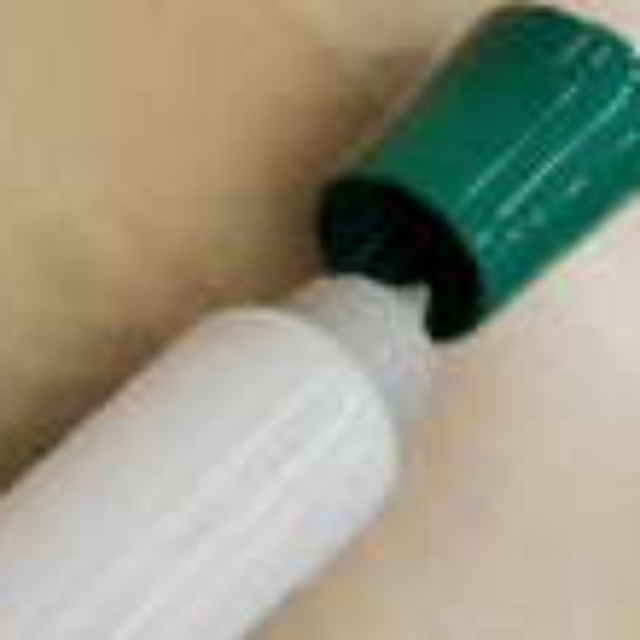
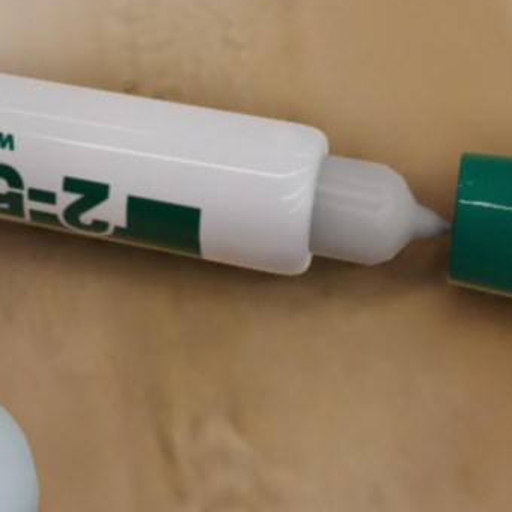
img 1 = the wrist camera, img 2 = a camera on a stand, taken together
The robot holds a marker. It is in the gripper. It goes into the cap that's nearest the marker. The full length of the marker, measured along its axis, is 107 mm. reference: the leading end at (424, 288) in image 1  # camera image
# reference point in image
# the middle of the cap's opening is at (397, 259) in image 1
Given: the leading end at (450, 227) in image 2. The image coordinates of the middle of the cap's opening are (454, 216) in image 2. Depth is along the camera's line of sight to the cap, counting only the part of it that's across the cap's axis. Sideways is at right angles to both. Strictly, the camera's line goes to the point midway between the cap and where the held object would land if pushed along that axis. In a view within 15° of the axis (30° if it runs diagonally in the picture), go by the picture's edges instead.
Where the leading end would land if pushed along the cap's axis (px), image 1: (426, 286)
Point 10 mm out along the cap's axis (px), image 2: (365, 202)
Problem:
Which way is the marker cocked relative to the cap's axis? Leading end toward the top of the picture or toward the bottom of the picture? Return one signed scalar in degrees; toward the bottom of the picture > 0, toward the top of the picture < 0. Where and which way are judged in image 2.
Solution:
+1
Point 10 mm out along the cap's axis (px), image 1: (316, 336)
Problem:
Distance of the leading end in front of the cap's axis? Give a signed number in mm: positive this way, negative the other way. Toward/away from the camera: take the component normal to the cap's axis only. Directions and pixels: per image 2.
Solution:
+2
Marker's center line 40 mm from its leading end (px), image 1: (76, 612)
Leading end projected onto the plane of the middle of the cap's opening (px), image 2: (452, 228)
